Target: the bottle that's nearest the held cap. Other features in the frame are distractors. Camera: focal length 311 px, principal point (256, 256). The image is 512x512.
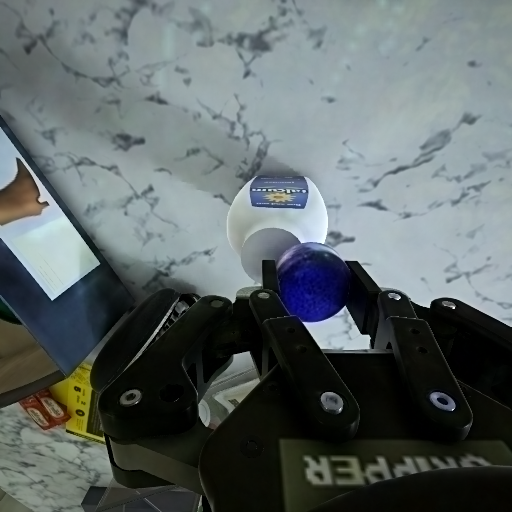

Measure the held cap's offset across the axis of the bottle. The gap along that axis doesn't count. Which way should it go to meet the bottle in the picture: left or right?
Left
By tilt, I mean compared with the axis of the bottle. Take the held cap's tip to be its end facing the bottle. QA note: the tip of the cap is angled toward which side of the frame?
Left
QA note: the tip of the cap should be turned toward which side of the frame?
Right
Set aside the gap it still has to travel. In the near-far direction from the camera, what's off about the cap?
It's too far from the camera.
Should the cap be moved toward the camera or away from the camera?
toward the camera
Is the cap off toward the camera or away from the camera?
away from the camera
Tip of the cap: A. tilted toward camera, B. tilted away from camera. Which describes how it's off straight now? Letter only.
B
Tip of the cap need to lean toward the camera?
Yes
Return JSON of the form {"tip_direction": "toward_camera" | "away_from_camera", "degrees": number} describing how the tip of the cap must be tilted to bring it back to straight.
{"tip_direction": "toward_camera", "degrees": 3}
